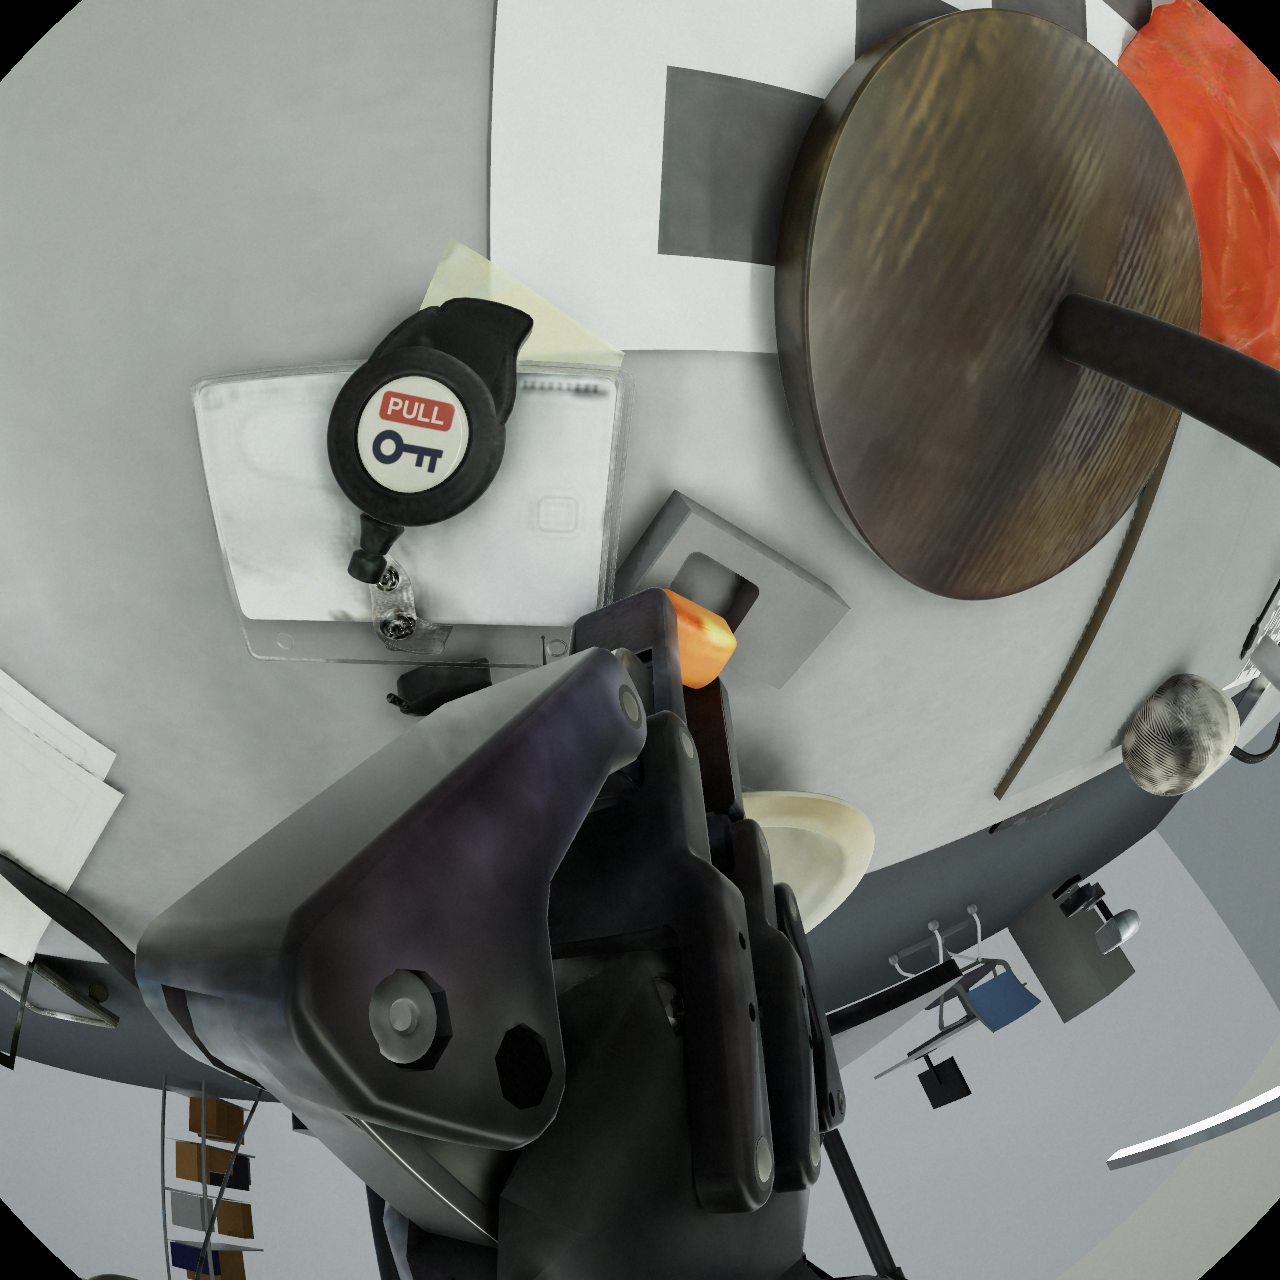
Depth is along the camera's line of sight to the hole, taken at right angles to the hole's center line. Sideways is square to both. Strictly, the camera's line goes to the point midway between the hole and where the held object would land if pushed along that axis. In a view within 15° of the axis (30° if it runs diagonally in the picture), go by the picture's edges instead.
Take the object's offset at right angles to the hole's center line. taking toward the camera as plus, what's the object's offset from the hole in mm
-1.1 mm
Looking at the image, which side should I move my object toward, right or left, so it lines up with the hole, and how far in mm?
Right, 9.9 mm
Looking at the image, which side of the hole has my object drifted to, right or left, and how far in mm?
Left, 9.9 mm
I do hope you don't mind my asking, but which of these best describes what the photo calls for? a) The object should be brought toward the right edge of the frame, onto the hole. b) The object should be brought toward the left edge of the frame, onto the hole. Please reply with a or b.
a
